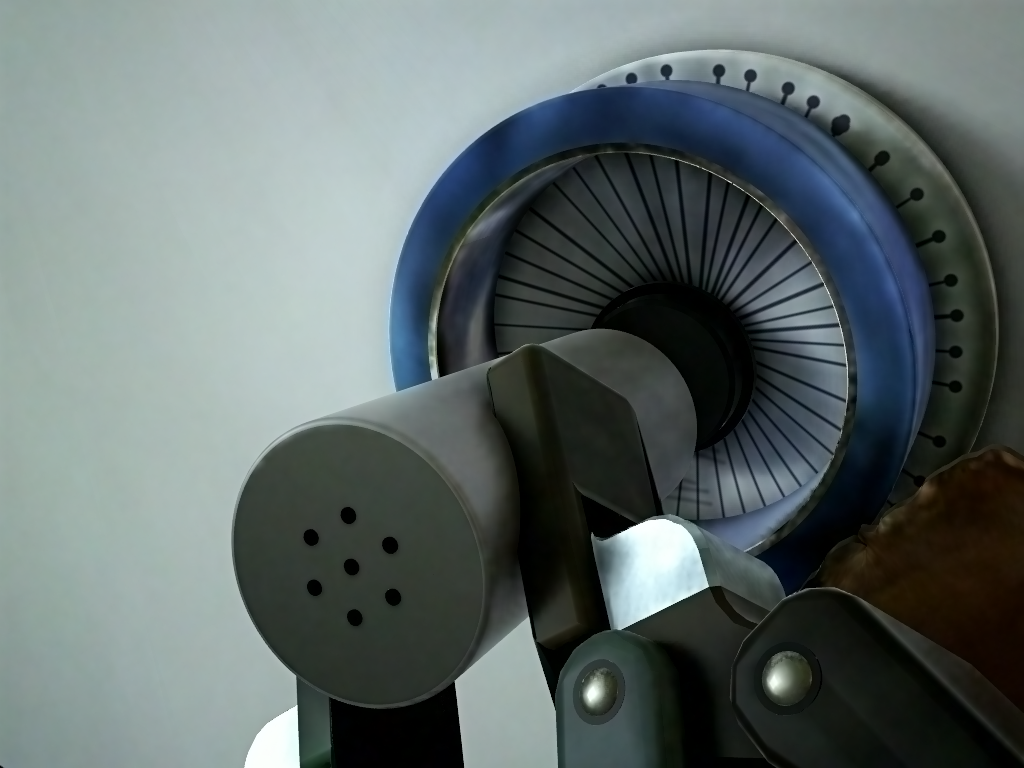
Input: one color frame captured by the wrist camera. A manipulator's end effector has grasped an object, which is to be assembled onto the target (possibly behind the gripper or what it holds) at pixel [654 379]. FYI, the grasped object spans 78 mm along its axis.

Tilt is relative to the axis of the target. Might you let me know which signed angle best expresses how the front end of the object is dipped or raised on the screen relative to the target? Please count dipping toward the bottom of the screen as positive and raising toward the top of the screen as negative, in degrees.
+7.0°

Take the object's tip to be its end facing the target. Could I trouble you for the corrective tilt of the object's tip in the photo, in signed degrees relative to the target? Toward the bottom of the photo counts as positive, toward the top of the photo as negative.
-7.0°

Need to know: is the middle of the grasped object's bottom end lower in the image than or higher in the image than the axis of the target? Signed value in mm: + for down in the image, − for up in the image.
0

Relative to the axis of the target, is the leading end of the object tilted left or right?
left

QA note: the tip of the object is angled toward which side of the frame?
Left

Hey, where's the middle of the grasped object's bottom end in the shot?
[603, 423]

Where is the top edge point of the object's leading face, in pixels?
[610, 329]

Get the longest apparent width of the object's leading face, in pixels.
191

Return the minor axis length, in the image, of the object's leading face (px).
175

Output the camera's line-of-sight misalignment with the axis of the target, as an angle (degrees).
25.1

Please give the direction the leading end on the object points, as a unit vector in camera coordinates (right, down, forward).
[0.41, -0.16, 0.90]

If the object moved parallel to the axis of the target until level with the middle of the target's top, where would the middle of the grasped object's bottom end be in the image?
[654, 381]

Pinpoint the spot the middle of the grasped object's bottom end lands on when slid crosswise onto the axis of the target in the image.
[604, 420]

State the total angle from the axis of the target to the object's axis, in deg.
7.2
